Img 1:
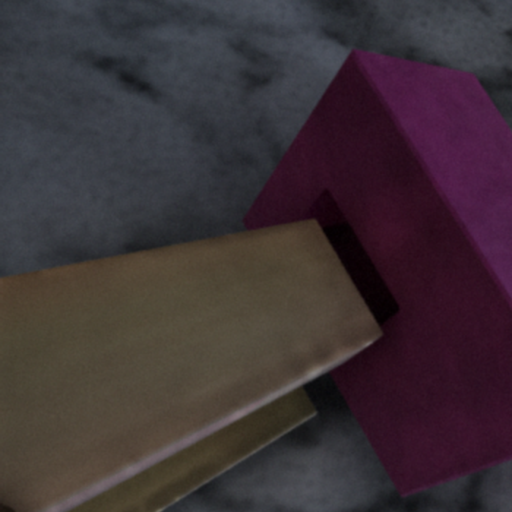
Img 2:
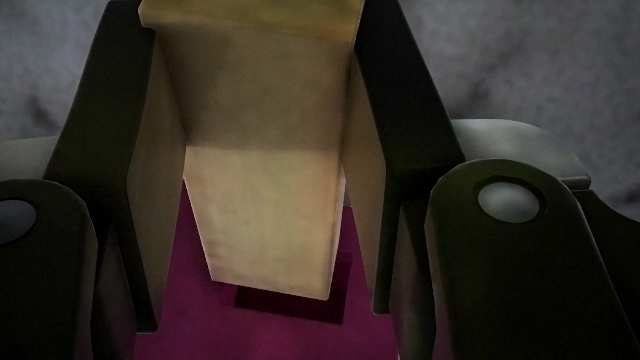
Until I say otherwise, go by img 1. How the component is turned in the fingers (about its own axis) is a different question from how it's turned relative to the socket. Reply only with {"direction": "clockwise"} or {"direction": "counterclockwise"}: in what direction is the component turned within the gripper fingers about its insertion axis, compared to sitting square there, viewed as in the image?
{"direction": "clockwise"}
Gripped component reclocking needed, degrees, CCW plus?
+14.6°
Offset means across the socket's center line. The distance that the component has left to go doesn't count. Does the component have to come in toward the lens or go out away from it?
in
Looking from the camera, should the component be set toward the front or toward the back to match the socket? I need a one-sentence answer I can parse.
It should be set toward the front.
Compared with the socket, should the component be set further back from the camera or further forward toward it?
Further forward
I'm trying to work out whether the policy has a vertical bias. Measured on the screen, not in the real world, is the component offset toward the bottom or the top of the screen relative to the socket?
Bottom
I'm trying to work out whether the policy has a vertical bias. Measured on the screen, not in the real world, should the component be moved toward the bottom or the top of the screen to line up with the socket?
Top
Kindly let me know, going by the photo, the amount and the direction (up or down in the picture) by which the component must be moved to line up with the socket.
Up, 3.5 mm
